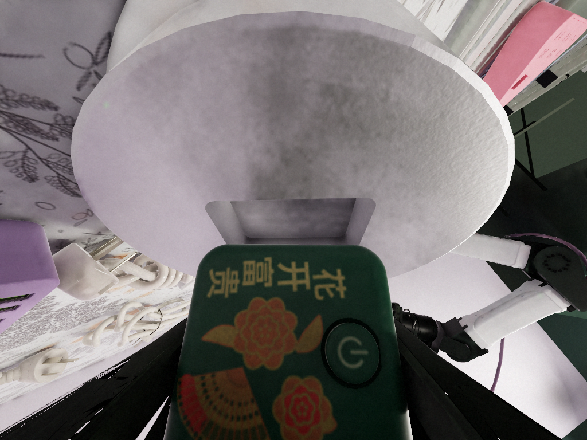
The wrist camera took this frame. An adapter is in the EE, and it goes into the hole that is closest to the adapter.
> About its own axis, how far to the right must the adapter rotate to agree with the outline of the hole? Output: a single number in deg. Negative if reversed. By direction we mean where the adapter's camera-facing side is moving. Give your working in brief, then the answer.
Across its leading end, its midline runs from (235, 261) to (351, 262)
Matched to the hole, that would run from (236, 262) to (352, 262)
So it's rolled about 1° to the right
Answer: -1
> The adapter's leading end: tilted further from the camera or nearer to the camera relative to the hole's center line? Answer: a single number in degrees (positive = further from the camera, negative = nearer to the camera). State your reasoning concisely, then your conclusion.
If it were straight, the adapter would be seen about 67° from end-on
It's seen about 76° from end-on
Its rear end leans 76 - 67 = 9° further from the camera, so its leading end points nearer to the camera
Answer: -9
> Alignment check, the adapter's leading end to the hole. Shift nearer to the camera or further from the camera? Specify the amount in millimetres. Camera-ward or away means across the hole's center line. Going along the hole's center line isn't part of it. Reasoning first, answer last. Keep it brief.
Leading end at (293, 262), hole at (292, 242)
Gap along the axis ≈ 8.7 mm
Pushed straight in, it lands at (293, 244)
Its miss has a component of 1.3 px further from the camera
Scale that way ≈ 1.08 px/mm
Offset = 1.3 / 1.08 = 1.2 mm
Answer: Nearer, 1.2 mm
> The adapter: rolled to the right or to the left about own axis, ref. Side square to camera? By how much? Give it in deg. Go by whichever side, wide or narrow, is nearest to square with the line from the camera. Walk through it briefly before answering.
Across its leading end, its midline runs from (235, 261) to (351, 262)
Square to the camera, that would run from (235, 261) to (351, 263)
So it's rolled about 2° to the left
Answer: Left, 2 degrees
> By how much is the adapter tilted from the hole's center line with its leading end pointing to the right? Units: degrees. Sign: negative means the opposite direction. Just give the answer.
1
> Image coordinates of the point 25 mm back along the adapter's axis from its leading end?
(292, 328)
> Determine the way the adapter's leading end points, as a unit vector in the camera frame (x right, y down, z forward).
[0.02, -0.91, 0.42]
